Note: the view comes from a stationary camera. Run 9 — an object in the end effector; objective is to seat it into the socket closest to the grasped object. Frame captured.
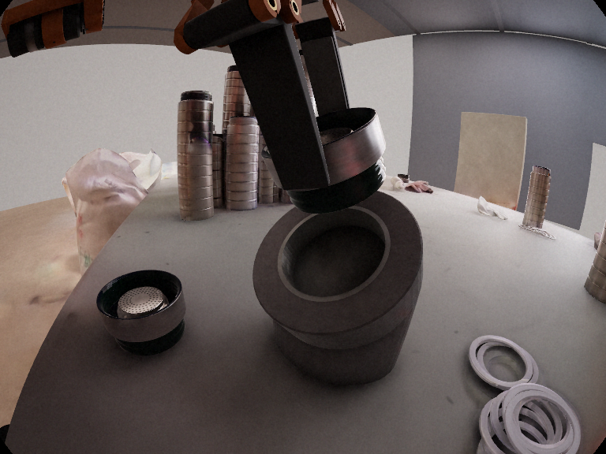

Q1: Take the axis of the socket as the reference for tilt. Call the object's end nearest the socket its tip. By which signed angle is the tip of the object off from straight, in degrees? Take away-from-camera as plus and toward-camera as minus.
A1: -10.0°
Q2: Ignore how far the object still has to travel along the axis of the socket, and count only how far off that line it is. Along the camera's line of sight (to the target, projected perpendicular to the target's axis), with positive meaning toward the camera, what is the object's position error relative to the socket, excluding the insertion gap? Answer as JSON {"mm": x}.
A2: {"mm": -32}
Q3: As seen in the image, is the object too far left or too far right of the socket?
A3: Too far right
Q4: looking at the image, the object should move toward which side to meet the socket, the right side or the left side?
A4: the left side
